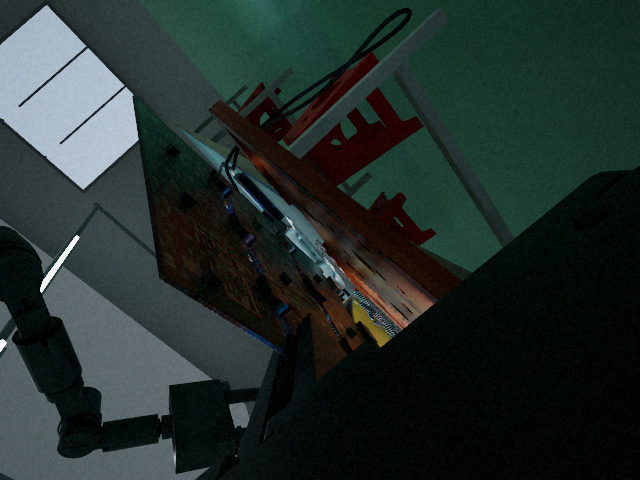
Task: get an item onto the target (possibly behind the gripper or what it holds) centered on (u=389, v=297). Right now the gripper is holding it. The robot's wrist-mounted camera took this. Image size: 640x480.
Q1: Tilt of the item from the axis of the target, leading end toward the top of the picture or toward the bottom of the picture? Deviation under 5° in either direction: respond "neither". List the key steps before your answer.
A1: Leading end at (304, 280)
10 mm back along its center line: (290, 293)
If it were straight, that would be at (290, 294)
The difference has a component of 1.2 px toward the top of the picture
At about 1.94 px/mm, that's 1.2 / 1.94 = 0.6 mm
Its rear end leans asin(0.6 / 10) = 3° that way, so its leading end points toward the bottom of the picture
=> neither

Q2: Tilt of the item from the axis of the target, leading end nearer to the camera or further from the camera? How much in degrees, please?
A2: nearer, 8°

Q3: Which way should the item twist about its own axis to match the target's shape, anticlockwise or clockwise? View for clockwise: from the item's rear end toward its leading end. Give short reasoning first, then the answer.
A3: Across its leading end, its midline runs from (181, 176) to (379, 344)
Matched to the target, that would run from (187, 191) to (369, 330)
So it's rolled about 8° anticlockwise
=> clockwise

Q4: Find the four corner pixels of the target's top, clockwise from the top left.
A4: (227, 122), (486, 333), (531, 448), (360, 286)

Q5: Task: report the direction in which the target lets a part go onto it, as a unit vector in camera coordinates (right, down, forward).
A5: [0.72, -0.69, 0.07]

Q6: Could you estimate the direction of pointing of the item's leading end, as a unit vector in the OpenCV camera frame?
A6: [0.75, -0.66, -0.08]

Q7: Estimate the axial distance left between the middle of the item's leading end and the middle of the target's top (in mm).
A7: 26.8 mm

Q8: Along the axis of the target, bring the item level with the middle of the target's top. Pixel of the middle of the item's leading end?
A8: (342, 244)

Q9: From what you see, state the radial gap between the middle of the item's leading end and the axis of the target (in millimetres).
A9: 39.8 mm
